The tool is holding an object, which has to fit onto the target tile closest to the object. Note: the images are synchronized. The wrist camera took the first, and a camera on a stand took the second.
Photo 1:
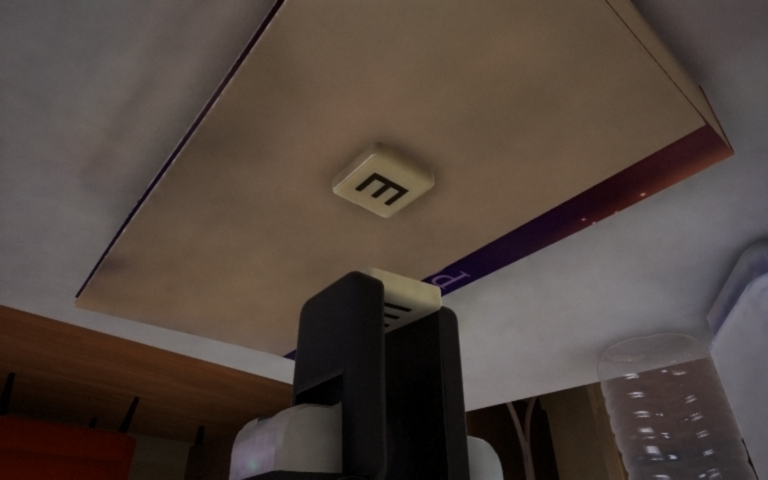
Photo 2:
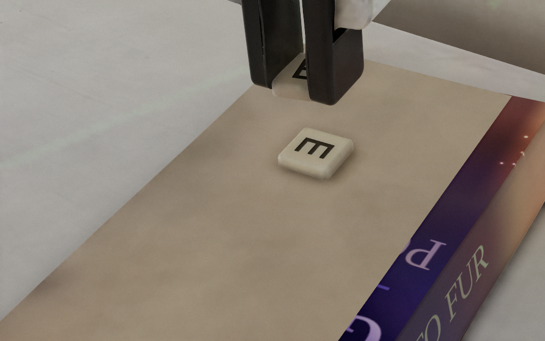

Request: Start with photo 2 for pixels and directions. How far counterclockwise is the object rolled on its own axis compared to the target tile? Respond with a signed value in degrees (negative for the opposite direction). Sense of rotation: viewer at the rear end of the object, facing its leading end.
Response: +10

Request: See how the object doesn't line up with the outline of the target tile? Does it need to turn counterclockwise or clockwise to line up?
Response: clockwise

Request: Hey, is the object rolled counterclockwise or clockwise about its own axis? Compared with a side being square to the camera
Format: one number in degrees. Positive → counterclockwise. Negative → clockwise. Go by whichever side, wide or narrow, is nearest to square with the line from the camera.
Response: -23

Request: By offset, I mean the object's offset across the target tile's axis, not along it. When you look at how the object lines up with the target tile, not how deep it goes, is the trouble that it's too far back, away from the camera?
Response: No
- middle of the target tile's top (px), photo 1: [383, 189]
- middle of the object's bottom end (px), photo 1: [383, 294]
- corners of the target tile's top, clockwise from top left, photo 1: [329, 193], [377, 151], [438, 185], [387, 221]
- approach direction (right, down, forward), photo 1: [-0.01, -0.84, 0.55]
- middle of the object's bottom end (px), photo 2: [311, 83]
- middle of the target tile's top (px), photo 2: [315, 147]
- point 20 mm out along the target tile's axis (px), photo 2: [311, 97]
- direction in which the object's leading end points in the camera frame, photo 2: [0.10, 0.78, 0.62]
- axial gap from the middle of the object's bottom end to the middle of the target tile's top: 28 mm
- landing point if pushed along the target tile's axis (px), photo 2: [316, 153]
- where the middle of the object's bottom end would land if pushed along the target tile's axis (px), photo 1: [382, 197]
